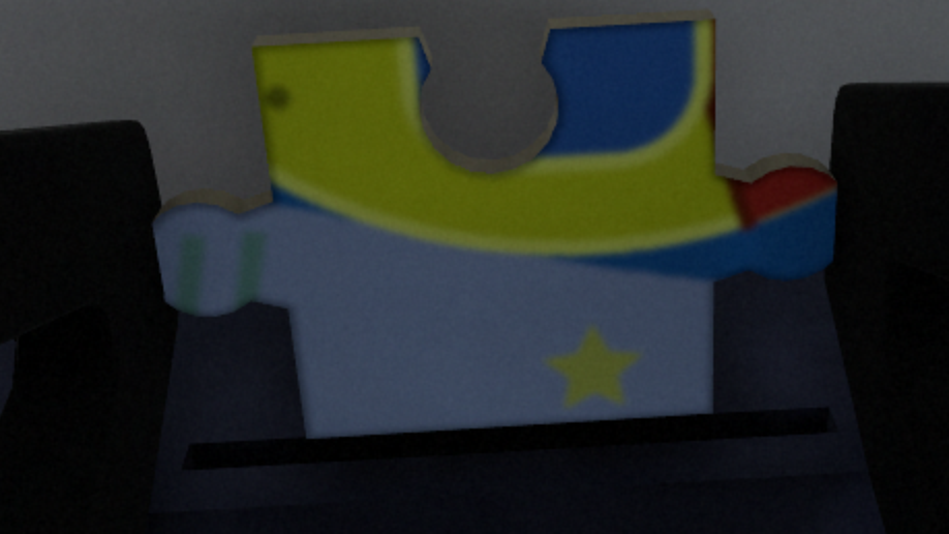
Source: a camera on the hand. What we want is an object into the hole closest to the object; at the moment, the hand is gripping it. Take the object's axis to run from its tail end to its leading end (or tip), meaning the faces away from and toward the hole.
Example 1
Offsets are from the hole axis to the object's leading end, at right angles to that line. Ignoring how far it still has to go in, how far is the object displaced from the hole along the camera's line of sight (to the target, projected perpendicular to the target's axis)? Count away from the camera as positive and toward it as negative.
-1.8 mm

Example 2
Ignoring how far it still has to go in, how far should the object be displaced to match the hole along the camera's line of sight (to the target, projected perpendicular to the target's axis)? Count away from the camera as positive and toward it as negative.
+1.8 mm

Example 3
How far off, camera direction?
1.8 mm too close to the camera.

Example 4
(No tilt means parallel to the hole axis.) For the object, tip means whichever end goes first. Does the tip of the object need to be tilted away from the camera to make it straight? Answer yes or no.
yes

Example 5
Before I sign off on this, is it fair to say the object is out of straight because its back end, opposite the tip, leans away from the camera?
Yes
